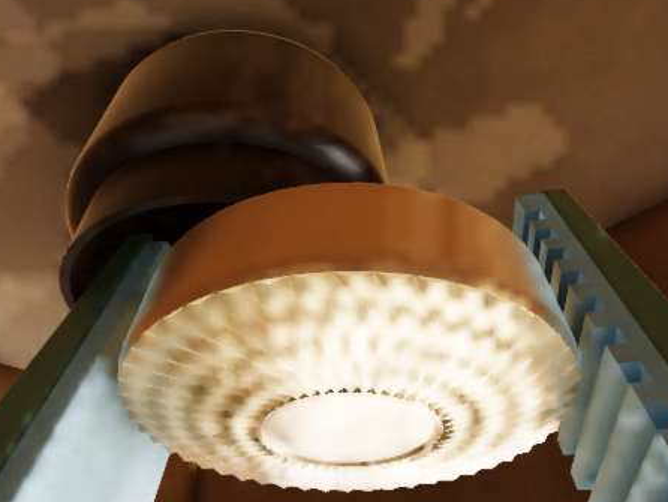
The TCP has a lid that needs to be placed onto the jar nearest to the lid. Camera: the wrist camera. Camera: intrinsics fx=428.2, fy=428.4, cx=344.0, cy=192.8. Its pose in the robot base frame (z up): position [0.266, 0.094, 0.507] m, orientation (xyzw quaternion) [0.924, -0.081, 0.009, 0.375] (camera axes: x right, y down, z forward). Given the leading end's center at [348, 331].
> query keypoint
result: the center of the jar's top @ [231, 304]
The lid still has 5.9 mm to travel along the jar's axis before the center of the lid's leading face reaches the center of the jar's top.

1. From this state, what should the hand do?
Tilt the lid's tail end 5° right and 4° away from the camera, pivoting on its leading end. Move the lid 17 mm left and 2 mm away from the camera. Then guide it straight on.
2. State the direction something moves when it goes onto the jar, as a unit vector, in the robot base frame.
[0.00, 0.00, -1.00]
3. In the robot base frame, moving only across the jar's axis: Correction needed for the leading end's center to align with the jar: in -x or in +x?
-x
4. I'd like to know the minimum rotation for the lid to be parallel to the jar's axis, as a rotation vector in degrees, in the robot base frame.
[5, 3, 0]
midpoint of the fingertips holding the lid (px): [348, 275]
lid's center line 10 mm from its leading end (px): [349, 401]
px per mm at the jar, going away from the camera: 3.6
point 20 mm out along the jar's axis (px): [212, 452]
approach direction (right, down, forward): [-0.08, -0.69, 0.72]
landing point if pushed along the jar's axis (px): [345, 295]
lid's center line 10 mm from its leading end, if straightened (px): [354, 404]
